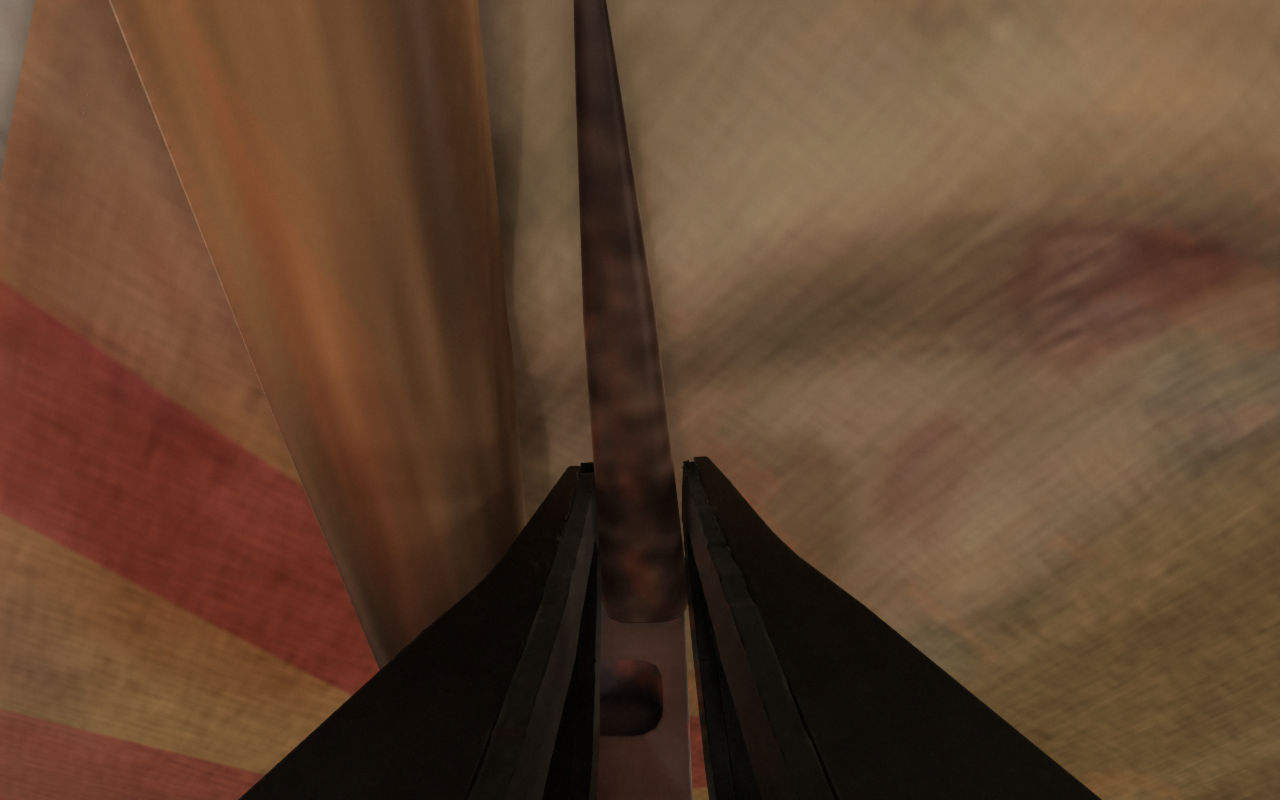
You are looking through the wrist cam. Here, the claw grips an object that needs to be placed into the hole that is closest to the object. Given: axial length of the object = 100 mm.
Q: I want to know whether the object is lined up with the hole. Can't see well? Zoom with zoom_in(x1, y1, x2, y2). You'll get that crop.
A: zoom_in(380, 160, 1020, 800)
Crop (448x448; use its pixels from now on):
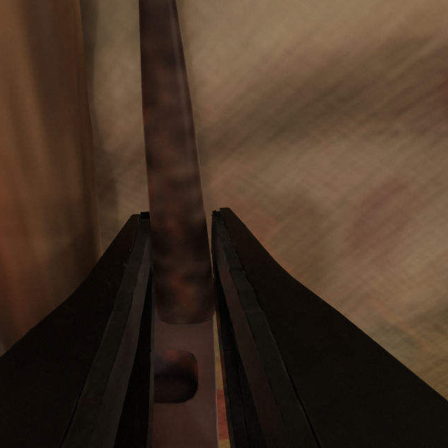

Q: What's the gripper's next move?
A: Tilt the object's rear end 6.9 degrees towards the camera, pivoting on its leading end. Shift the object 7.9 mm left and 2.1 mm away from the camera. Then slide it straight in.
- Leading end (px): [186, 303]
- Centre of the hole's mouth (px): [168, 374]
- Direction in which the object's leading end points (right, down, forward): [0.08, 0.92, 0.37]
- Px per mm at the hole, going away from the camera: 3.0
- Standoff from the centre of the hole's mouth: 33.9 mm
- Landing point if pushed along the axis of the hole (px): [193, 377]
